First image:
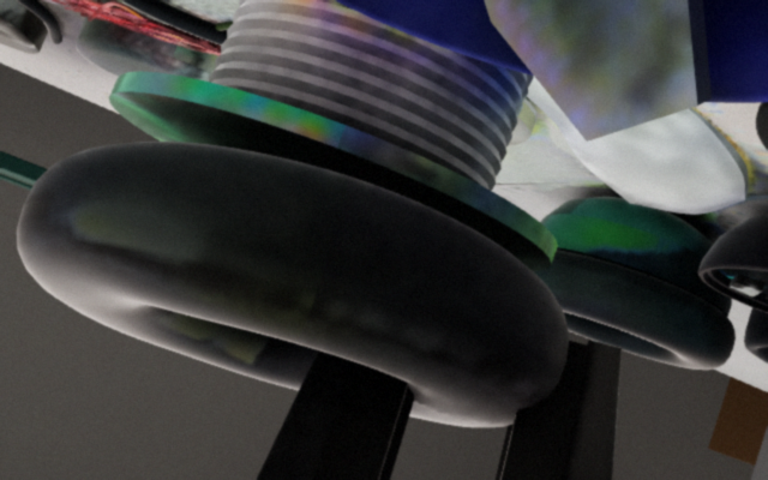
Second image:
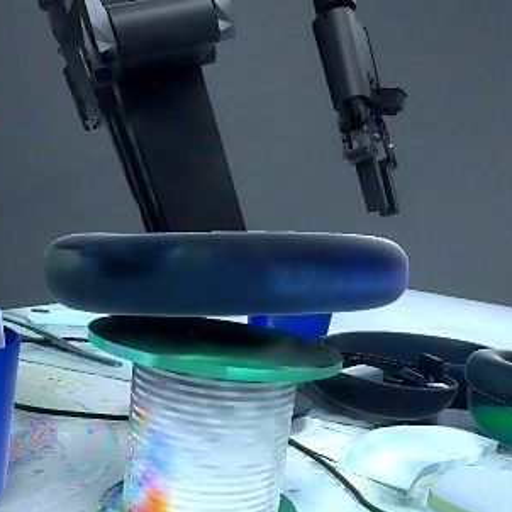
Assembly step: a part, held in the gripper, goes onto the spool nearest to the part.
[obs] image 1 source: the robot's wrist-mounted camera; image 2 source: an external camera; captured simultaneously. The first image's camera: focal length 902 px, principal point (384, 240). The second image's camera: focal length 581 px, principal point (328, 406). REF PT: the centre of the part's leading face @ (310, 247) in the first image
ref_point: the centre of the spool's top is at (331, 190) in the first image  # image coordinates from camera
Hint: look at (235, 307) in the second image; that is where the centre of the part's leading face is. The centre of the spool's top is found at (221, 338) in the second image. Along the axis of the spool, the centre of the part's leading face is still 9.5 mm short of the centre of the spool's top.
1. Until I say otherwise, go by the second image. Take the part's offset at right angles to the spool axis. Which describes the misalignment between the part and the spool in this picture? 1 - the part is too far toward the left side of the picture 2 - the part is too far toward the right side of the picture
2

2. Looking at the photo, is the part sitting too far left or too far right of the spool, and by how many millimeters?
Too far right, 2.9 mm

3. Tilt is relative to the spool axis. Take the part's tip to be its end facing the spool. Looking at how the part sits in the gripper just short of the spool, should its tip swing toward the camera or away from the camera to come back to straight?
Its tip should swing 3.4° away from the camera.

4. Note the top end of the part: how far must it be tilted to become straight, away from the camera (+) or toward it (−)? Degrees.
-3.4°

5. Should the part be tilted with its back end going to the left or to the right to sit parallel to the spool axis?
Right

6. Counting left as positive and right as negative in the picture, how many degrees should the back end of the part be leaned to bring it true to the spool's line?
-8.9°
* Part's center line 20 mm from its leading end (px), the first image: (274, 365)
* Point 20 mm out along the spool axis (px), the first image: (287, 307)
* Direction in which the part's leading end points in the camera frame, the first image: [0.26, -0.93, 0.25]
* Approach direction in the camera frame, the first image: [0.34, -0.93, 0.11]
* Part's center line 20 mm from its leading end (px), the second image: (232, 236)
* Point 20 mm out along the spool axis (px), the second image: (229, 270)
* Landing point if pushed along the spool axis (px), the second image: (231, 339)
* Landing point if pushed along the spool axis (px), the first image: (331, 193)

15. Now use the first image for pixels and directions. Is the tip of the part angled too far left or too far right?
Too far left
